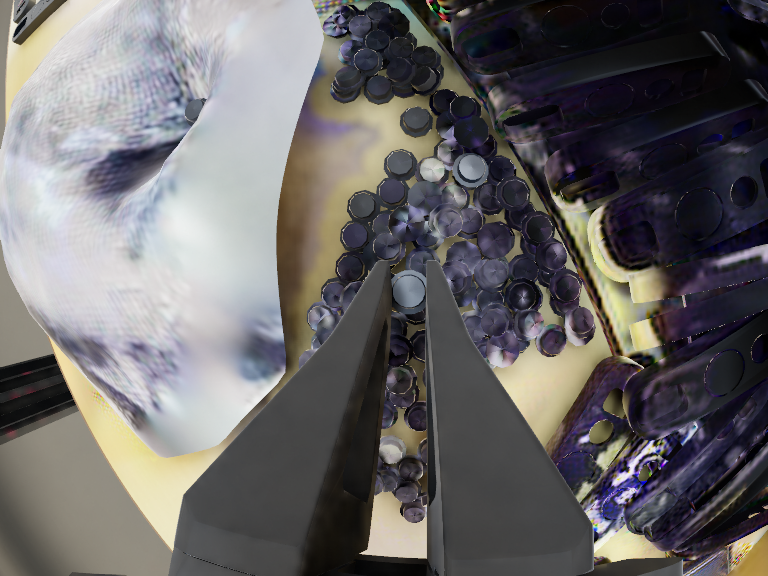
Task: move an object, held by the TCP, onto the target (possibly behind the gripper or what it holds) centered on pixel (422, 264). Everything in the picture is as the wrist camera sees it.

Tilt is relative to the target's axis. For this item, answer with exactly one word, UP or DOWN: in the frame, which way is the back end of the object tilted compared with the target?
UP
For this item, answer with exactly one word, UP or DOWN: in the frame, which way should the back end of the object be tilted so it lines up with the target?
DOWN
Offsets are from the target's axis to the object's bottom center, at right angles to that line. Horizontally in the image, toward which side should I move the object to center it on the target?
The right.
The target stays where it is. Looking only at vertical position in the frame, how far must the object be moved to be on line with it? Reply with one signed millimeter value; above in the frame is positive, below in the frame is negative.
+8 mm
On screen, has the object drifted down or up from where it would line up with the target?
Down
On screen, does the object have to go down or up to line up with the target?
Up
